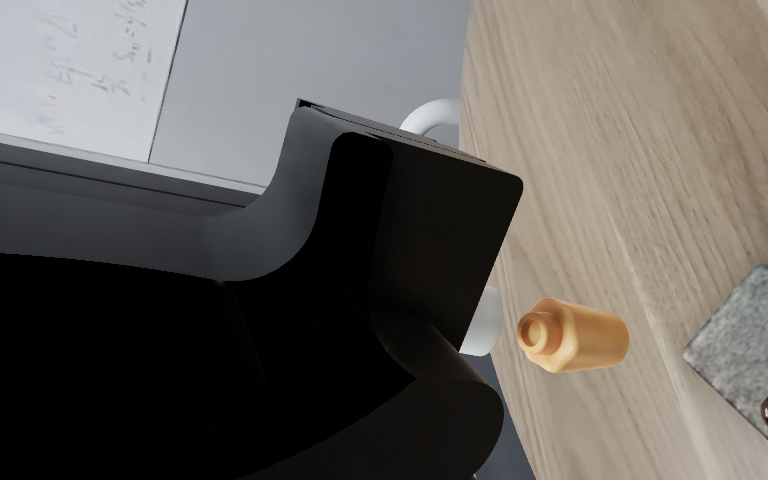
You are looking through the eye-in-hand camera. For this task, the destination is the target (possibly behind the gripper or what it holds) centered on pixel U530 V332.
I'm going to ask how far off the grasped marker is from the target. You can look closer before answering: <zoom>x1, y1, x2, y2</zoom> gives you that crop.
<zoom>420, 250, 570, 400</zoom>
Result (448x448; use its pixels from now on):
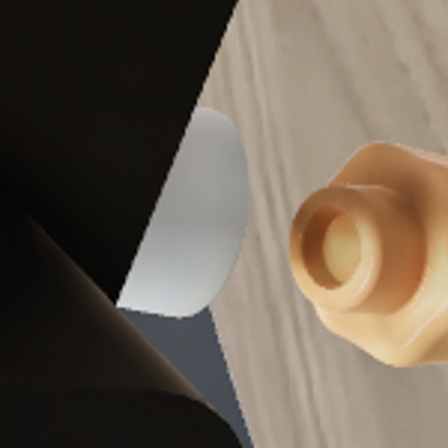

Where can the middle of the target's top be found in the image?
[329, 246]

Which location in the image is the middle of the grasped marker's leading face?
[193, 212]

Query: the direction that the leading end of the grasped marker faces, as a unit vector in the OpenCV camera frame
[0.93, 0.23, 0.30]

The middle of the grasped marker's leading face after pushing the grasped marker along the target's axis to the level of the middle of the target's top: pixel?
[303, 221]

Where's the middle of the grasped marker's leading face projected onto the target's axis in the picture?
[218, 238]

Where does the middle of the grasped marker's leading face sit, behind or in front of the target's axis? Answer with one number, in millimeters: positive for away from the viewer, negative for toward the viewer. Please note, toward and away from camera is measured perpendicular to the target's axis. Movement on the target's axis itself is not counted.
+3

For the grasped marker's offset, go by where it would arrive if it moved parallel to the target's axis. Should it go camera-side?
Yes.

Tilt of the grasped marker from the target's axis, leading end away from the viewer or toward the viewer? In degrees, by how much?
Toward, 10°

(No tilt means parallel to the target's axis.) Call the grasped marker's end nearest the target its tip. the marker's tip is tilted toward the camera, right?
yes

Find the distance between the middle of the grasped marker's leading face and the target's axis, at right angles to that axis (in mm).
4 mm
